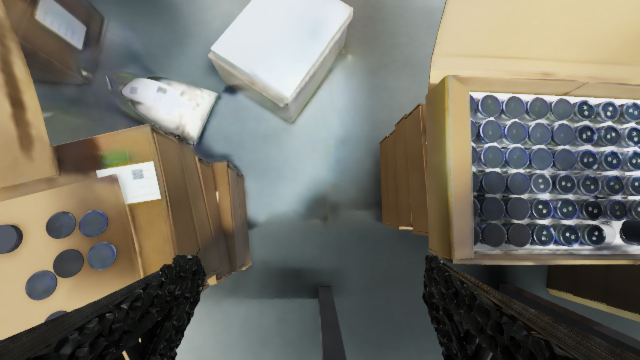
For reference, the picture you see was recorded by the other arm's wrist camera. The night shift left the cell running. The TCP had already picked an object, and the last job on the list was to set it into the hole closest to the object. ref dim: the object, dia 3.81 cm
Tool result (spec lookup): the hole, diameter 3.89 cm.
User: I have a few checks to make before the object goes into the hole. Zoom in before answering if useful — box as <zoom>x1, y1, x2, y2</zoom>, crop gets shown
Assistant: <zoom>540, 180, 640, 280</zoom>
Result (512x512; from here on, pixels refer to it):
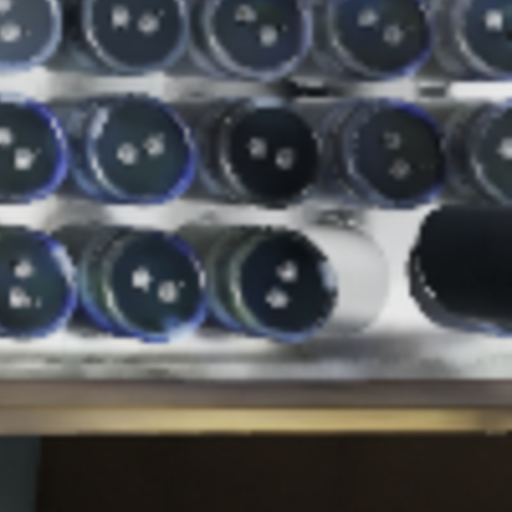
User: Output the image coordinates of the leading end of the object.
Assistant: (459, 261)
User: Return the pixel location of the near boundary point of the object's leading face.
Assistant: (412, 255)
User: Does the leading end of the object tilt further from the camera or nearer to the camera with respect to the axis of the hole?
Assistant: nearer
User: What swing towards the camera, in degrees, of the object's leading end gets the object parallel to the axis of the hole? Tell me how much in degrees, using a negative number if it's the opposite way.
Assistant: -6
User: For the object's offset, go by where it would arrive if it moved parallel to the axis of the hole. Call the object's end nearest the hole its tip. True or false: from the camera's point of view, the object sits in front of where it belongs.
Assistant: False
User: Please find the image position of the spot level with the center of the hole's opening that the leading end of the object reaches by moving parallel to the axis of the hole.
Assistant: (352, 250)
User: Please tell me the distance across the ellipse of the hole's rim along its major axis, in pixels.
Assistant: 117 px
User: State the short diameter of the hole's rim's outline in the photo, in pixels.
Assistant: 104 px
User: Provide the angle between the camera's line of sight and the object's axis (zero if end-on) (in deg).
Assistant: 62°
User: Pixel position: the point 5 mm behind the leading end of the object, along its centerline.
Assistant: (482, 262)
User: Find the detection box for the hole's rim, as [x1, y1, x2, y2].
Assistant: [282, 219, 389, 332]
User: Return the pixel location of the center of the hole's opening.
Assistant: (336, 276)
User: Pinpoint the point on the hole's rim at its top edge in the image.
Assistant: (337, 219)
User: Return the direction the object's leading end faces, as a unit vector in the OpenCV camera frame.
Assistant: [-0.15, 0.16, 0.98]
